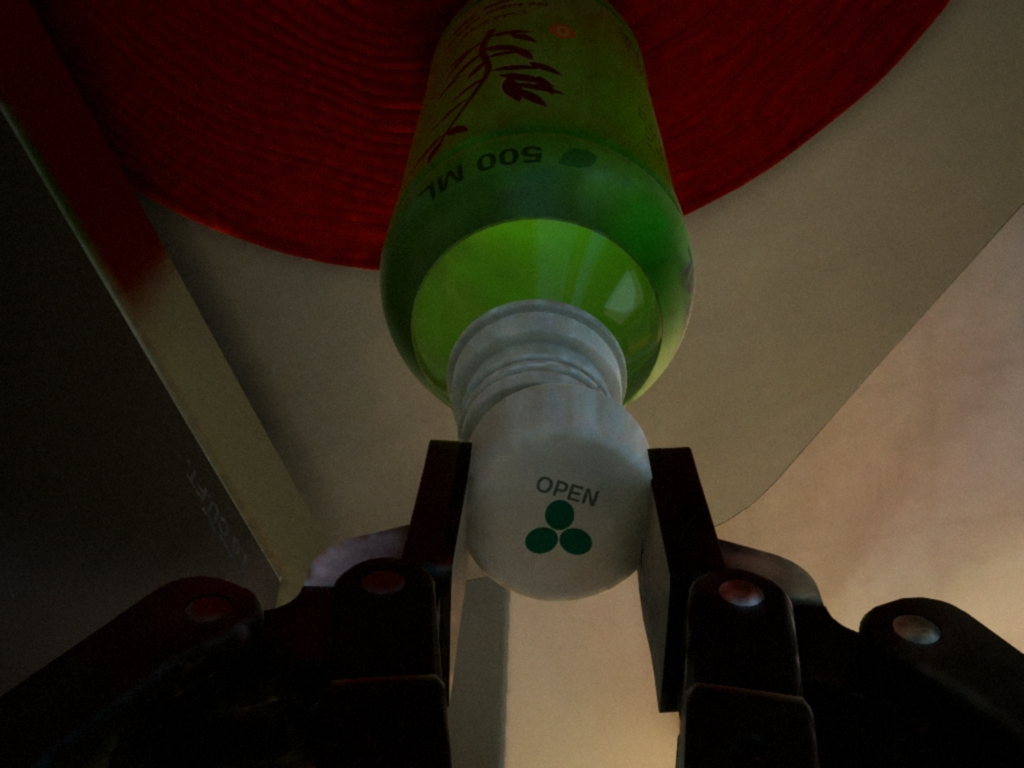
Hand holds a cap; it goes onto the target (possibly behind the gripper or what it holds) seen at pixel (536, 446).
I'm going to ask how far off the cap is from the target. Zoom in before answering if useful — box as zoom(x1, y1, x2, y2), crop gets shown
zoom(420, 280, 790, 650)
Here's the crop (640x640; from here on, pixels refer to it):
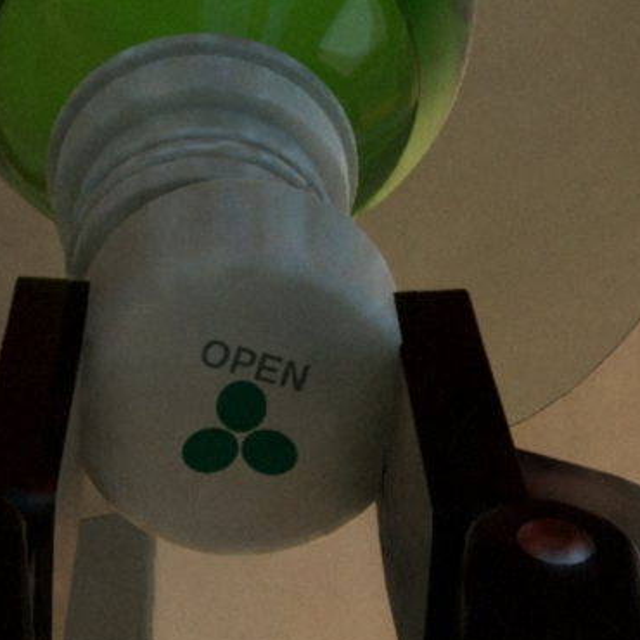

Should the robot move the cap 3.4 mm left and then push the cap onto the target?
Not yet. Swing the cap's rear end 10° away from the camera, pivoting on its leading end. Then make that move, and push it straight on.

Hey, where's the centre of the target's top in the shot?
(201, 288)

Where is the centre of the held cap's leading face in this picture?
(238, 322)

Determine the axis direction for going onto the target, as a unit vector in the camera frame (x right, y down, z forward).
[0.02, -0.54, 0.84]

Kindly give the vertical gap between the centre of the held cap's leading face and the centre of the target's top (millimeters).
5.4

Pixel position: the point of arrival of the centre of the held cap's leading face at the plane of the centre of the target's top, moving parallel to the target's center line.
(237, 288)
